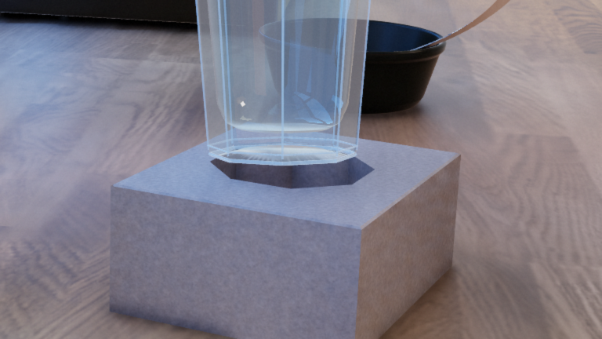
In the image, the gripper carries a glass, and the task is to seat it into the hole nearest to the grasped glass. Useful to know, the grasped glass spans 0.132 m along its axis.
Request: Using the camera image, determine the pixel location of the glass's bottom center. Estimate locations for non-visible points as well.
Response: [282, 156]
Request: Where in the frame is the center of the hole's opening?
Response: [292, 165]
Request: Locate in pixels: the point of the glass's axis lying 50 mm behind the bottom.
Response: [283, 36]
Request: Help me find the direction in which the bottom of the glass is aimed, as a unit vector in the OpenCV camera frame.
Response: [-0.01, 0.99, 0.14]
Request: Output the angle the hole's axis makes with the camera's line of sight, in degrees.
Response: 75°
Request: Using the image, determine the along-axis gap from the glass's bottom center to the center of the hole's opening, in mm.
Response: 4.1 mm
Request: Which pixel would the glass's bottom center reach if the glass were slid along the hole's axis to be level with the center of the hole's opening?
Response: [282, 166]
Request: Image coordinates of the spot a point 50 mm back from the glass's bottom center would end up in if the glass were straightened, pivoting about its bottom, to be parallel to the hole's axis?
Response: [288, 38]
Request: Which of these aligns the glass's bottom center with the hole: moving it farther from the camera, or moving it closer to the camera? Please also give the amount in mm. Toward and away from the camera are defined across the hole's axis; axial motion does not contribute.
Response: farther, 2.0 mm
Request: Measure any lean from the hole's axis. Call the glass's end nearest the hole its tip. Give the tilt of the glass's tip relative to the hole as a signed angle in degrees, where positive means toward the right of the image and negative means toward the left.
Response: +2°
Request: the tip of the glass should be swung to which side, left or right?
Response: left
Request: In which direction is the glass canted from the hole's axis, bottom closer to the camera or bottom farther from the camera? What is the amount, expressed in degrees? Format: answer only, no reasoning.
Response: closer, 7°
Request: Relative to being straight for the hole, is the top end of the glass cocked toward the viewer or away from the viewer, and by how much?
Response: Away from the viewer, 7°
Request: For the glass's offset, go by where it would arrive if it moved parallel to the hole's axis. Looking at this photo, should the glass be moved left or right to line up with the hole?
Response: It should be moved right.
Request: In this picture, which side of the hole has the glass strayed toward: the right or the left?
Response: It has strayed toward the left.
